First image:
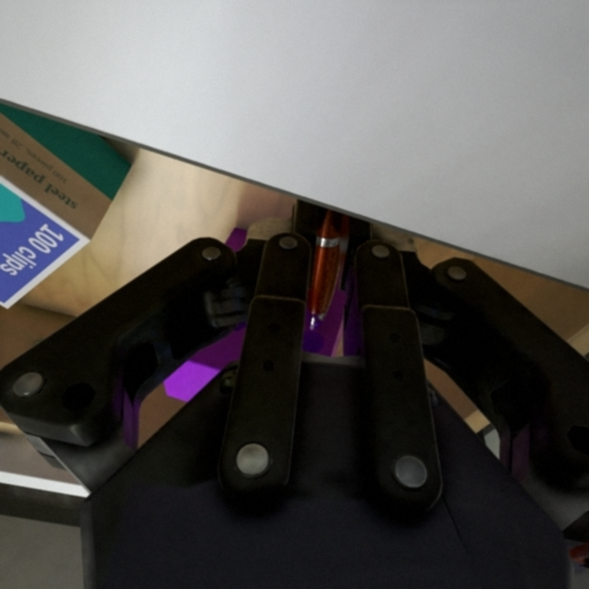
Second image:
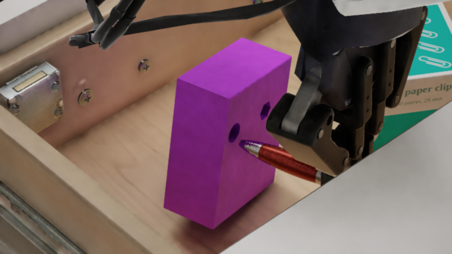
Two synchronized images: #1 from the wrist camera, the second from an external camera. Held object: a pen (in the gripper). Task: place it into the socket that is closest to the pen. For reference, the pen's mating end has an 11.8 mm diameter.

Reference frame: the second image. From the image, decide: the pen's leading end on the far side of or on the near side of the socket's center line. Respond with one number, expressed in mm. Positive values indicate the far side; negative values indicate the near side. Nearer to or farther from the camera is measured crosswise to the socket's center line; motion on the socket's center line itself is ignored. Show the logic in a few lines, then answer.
The second image: leading end at [240, 142], socket at [234, 133]
The first image: leading end at [313, 327], socket at [310, 341]
Let g be the gap along the axis, d the offset away from the second image's camera, and s the offset downward in the second image
s ≈ 3.8 mm
In the second image it looks 5.2 mm out along the axis: 0.91 g + 0.41 d = 5.2
In the first image it looks 0.6 mm across the axis (right is positive): -0.74 d + 0.67 s = 0.6
Solving: g = 4.5 mm, d = 2.6 mm
So: 2.6

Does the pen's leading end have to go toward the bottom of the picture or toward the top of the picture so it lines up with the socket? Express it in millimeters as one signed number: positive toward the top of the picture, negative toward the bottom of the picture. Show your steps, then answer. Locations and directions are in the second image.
Leading end at [240, 142], socket at [234, 133]
Gap along the axis ≈ 4.5 mm
Pushed straight in, it lands at [233, 139]
Its miss has a component of 6.6 px toward the bottom of the picture
Scale that way ≈ 1.73 px/mm
Offset = 6.6 / 1.73 = 3.8 mm
So: 3.8

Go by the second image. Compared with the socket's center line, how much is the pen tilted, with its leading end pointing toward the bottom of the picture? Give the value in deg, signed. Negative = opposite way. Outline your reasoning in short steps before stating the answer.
Leading end at [240, 142]
50 mm back along its center line: [315, 172]
If it were straight, that would be at [315, 173]
The difference has a component of 0.9 px toward the top of the picture
At about 1.78 px/mm, that's 0.9 / 1.78 = 0.5 mm
Its tail end leans asin(0.5 / 50) = 1° that way, so its leading end points toward the bottom of the picture
So: 1
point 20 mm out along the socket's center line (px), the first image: [314, 312]
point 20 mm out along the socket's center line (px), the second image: [263, 145]
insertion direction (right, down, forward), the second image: [-0.84, -0.34, 0.42]
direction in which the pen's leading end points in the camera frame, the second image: [-0.84, -0.33, 0.43]
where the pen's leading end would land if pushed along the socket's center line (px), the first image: [312, 334]
